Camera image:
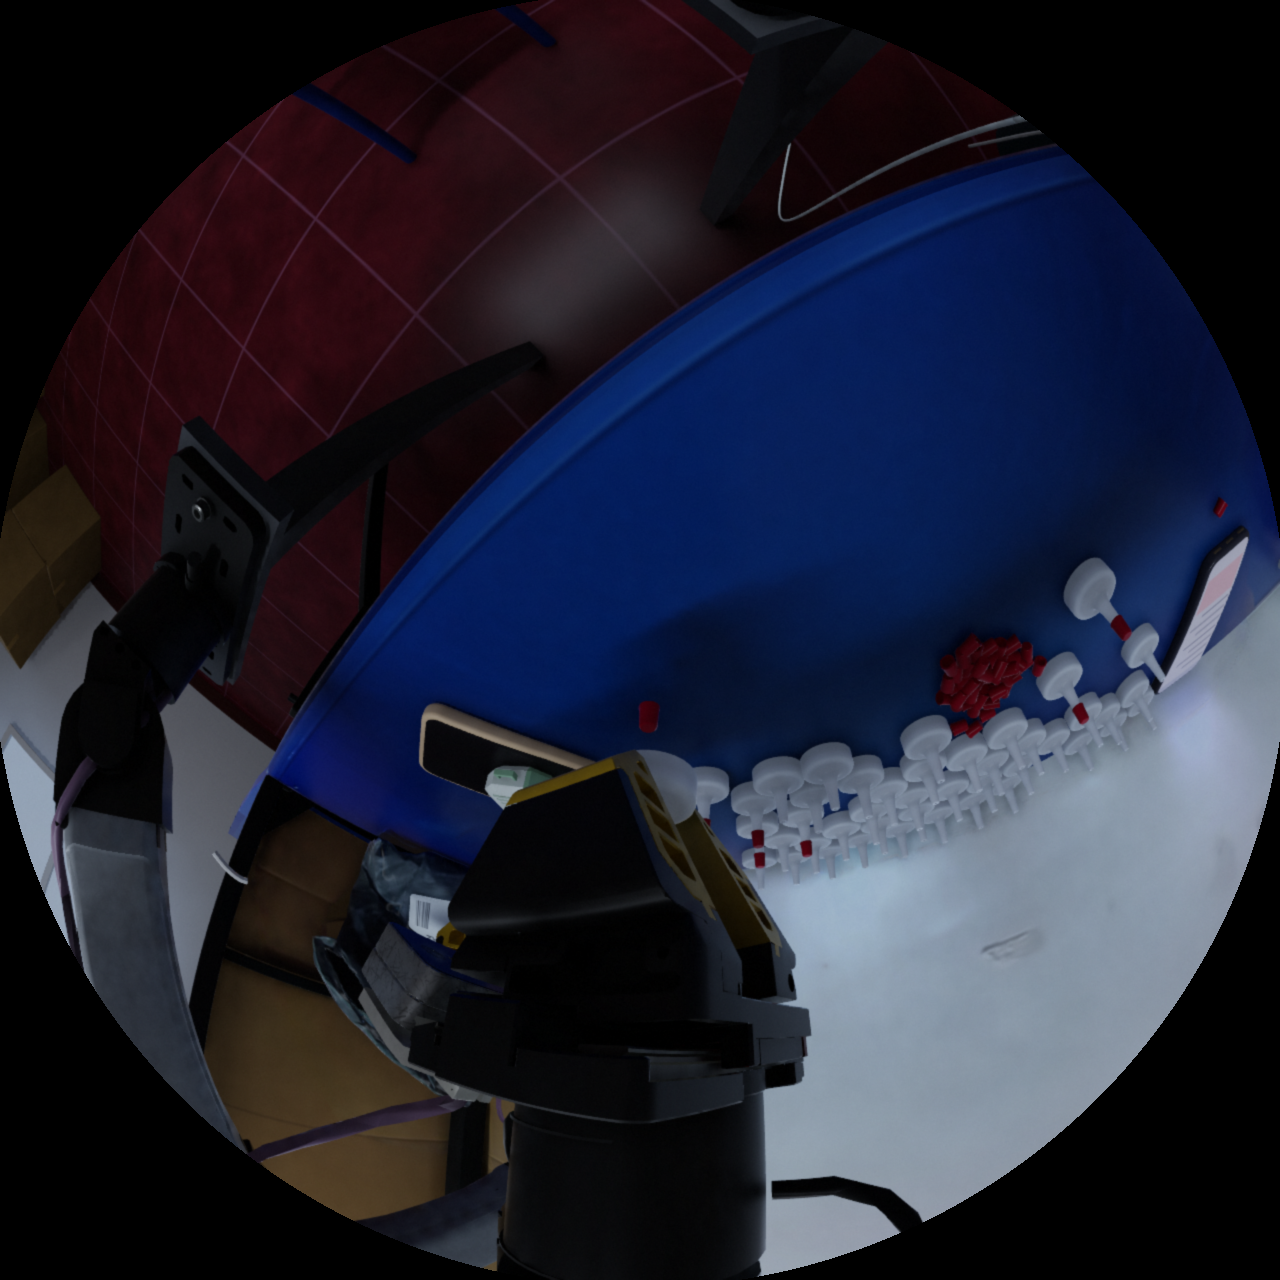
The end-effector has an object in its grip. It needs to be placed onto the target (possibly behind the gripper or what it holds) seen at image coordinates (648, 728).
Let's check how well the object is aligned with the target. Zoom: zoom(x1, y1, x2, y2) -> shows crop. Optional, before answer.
zoom(560, 680, 710, 830)
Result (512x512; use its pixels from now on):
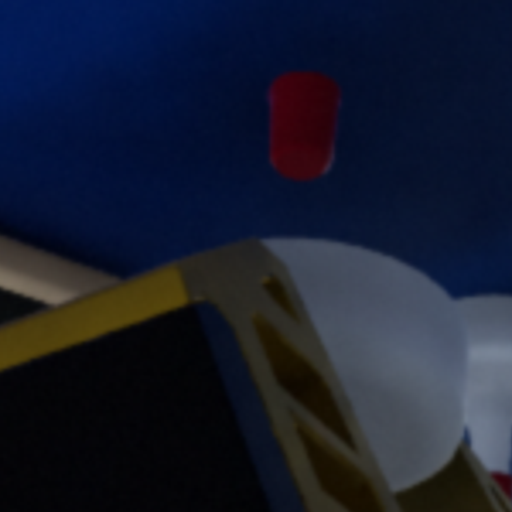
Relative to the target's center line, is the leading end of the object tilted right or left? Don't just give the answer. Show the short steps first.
Leading end at [308, 335]
10 mm back along its center line: [298, 419]
If it were straight, that would be at [303, 424]
The difference has a component of 5.1 px left
At about 10.44 px/mm, that's 5.1 / 10.44 = 0.5 mm
Its back end leans asin(0.5 / 10) = 3° that way, so its leading end points right
=> Right
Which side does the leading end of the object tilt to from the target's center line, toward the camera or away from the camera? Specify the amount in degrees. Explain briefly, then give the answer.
If it were straight, the object would be seen about 61° from end-on
It's seen about 56° from end-on
Its back end leans 61 - 56 = 5° toward the camera, so its leading end points away from the camera
=> Away, 5 degrees
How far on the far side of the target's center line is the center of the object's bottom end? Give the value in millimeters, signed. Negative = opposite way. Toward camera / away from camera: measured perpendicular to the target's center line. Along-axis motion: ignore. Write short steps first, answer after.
Leading end at [308, 335], target at [300, 165]
Gap along the axis ≈ 25.1 mm
Pushed straight on, it lands at [319, 135]
Its miss has a component of 31.2 px toward the camera
Scale that way ≈ 5.25 px/mm
Offset = 31.2 / 5.25 = 5.9 mm
=> -5.9
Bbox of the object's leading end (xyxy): [149, 237, 468, 418]
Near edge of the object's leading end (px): [316, 237]
